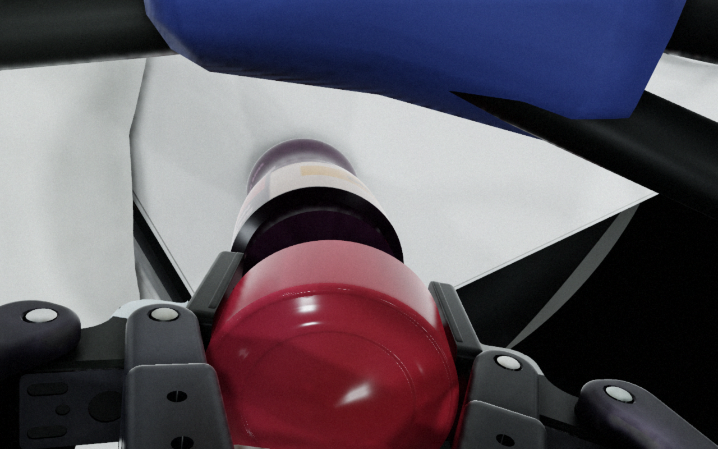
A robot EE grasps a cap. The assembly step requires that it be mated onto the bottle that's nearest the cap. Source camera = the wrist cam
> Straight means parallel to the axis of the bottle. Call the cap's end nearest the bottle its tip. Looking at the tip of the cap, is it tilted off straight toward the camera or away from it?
Toward
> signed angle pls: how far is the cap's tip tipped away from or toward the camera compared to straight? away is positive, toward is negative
-3.0°
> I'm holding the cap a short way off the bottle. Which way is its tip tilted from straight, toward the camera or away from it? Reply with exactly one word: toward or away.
toward
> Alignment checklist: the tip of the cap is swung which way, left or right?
right
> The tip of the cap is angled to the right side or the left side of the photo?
It is angled to the right side.
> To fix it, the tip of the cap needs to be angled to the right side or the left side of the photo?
It needs to be angled to the left side.
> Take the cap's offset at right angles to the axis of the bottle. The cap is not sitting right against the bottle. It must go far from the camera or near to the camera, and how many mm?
Near to the camera, by 3.4 mm.
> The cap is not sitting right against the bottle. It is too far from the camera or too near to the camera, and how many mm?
Too far from the camera, by 3.4 mm.
